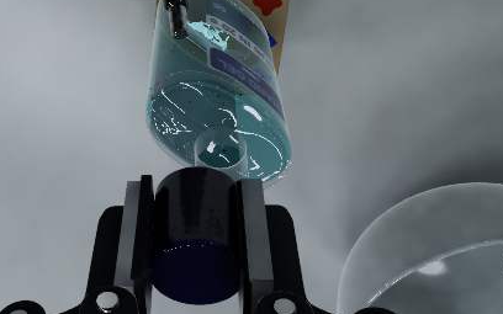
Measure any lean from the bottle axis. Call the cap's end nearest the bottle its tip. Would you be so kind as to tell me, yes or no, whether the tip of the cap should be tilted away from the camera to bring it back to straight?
Yes
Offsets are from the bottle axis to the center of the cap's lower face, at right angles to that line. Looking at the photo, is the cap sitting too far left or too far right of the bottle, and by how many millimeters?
Too far left, 6 mm
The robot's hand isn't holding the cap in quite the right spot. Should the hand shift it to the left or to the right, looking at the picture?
It should shift it to the right.
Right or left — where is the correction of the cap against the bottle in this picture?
Right
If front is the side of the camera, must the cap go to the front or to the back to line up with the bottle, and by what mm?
To the front, 3 mm.
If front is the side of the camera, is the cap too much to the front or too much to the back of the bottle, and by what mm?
Too much to the back, 3 mm.
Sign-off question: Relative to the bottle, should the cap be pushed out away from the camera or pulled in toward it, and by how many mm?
In toward the camera, 3 mm
